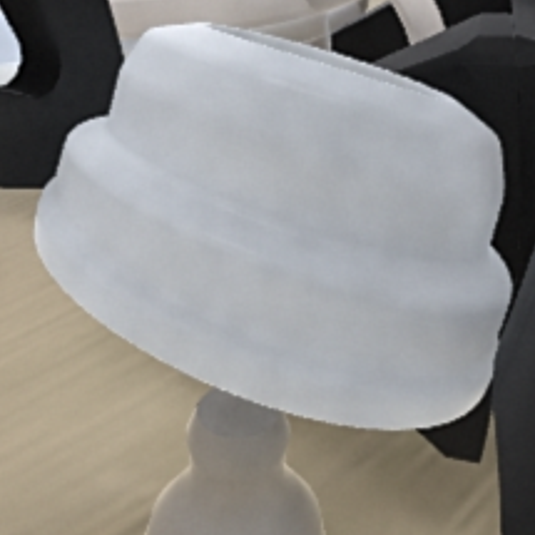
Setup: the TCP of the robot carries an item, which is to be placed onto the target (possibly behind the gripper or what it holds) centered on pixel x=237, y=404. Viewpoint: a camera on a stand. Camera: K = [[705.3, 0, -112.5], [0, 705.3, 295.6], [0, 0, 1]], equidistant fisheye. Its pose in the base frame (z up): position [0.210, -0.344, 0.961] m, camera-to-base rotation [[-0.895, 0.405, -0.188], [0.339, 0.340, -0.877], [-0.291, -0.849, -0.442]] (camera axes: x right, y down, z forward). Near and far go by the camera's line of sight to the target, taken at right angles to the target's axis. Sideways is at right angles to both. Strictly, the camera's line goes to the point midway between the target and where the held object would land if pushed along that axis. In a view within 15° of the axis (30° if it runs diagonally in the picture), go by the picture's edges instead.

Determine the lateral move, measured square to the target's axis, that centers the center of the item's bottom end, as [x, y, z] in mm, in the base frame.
[6.0, 0.7, 0.0]

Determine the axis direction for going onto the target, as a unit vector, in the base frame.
[0.00, 0.00, -1.00]

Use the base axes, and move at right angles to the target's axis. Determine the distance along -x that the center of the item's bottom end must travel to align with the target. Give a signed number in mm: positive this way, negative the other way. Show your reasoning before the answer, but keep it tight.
Move right ≈ -3.7 mm, along [-0.70, 0.71, 0.00]
Move farther from the camera ≈ -4.8 mm, along [-0.71, -0.70, 0.00]
x: -3.7 × -0.7 + -4.8 × -0.71 = 6.0 mm
Answer: -6.0

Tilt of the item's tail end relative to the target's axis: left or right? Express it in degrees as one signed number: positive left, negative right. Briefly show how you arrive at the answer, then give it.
Leading end at (269, 279)
20 mm back along its center line: (321, 94)
If it were straight, that would be at (254, 93)
The difference has a component of 68.6 px right
At about 10.03 px/mm, that's 68.6 / 10.03 = 6.8 mm
Its tail end leans asin(6.8 / 20) = 20° that way, so its leading end points left
Answer: -20

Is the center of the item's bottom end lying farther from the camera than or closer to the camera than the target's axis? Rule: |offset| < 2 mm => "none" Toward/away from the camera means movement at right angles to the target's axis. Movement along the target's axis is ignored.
farther

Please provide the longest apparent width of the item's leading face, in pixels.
478 px

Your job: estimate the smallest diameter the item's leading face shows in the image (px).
192 px

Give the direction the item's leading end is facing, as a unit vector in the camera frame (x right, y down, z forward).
[-0.08, 0.87, 0.48]

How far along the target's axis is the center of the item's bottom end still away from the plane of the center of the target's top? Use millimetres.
12.8 mm

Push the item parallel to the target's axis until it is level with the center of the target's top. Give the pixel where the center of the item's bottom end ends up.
(270, 376)
